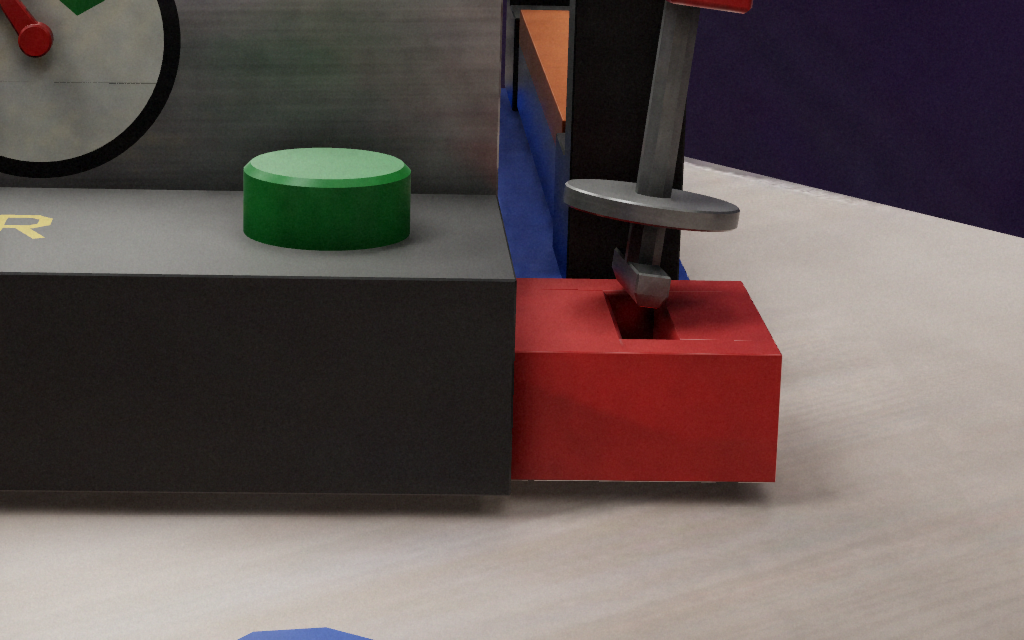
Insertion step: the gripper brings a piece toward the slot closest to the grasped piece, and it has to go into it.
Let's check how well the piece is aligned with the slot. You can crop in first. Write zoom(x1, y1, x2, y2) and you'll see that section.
zoom(380, 0, 940, 560)
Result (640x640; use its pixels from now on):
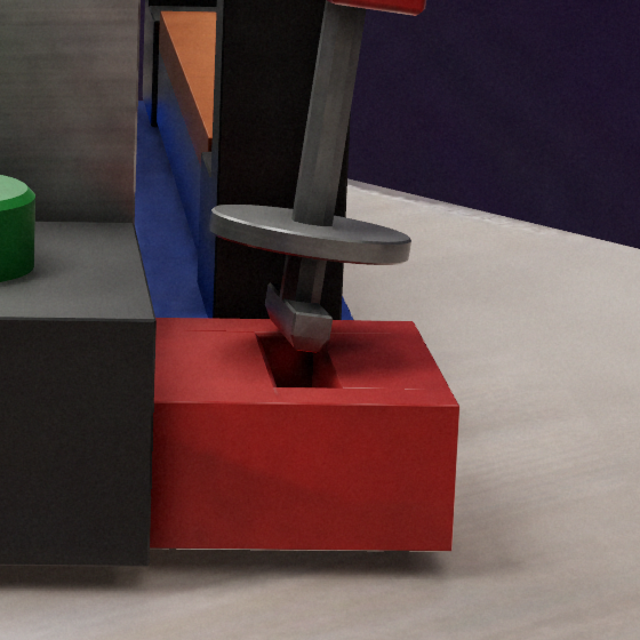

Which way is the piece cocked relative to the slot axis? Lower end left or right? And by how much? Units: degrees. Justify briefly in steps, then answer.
Lower end at (293, 336)
30 mm back along its center line: (329, 107)
If it were straight, that would be at (303, 107)
The difference has a component of 26.6 px right
At about 7.87 px/mm, that's 26.6 / 7.87 = 3.4 mm
Its top leans asin(3.4 / 30) = 7° that way, so its lower end points left
Answer: Left, 7°

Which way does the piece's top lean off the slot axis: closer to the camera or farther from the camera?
Farther

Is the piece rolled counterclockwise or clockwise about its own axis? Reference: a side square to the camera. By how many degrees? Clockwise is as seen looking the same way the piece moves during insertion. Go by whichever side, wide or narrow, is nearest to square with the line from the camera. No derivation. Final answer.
Counterclockwise, 10°

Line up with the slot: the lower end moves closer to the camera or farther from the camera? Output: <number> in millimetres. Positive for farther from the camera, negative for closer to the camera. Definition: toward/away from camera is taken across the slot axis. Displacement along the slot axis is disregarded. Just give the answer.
-3.3

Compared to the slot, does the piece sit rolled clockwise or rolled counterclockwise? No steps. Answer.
Counterclockwise
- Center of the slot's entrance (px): (297, 358)
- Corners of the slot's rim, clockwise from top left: (258, 332), (316, 333), (338, 387), (276, 386)
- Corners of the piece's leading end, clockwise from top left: (264, 319), (297, 323), (325, 355), (290, 350)
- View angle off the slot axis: 75°
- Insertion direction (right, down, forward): [-0.03, 0.97, 0.26]
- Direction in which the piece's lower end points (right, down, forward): [-0.15, 0.98, 0.17]
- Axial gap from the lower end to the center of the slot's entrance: 2.1 mm
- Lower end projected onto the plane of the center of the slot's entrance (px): (293, 352)
